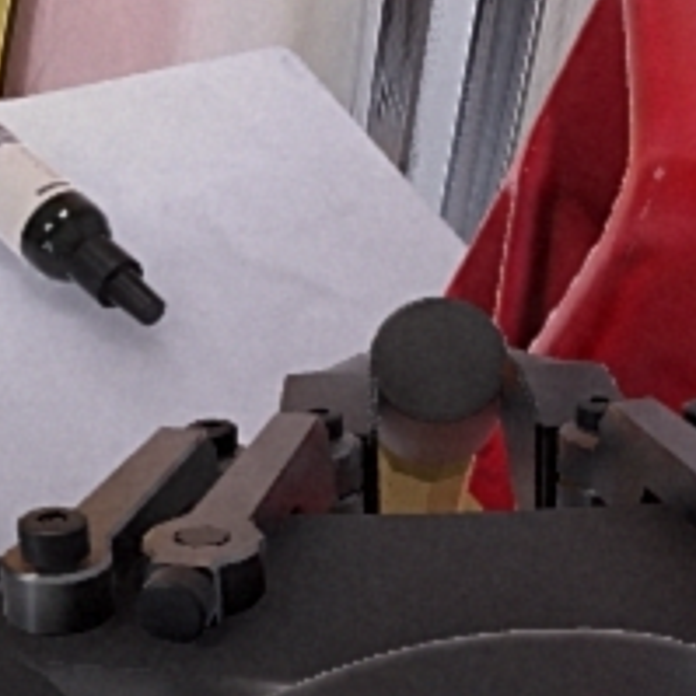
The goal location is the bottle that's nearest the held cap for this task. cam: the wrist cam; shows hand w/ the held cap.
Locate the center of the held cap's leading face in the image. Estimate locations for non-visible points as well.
(434, 407)

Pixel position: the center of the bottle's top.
(426, 445)

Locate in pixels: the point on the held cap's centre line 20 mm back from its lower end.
(438, 364)

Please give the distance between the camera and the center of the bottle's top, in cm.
24.1 cm

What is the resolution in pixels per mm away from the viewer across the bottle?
4.3

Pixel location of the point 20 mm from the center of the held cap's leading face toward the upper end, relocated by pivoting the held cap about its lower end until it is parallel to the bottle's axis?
(452, 323)

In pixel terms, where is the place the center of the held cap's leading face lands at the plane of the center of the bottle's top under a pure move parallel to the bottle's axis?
(429, 433)

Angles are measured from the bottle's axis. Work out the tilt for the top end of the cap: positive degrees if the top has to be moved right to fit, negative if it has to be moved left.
+2°

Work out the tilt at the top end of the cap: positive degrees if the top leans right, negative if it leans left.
-2°

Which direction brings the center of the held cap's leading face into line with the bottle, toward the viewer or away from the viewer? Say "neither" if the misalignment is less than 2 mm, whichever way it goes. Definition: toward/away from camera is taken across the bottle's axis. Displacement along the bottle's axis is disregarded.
Toward

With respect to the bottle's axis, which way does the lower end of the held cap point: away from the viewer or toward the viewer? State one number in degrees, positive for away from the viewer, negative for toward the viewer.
24

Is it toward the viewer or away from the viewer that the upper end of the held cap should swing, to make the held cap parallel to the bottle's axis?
Away
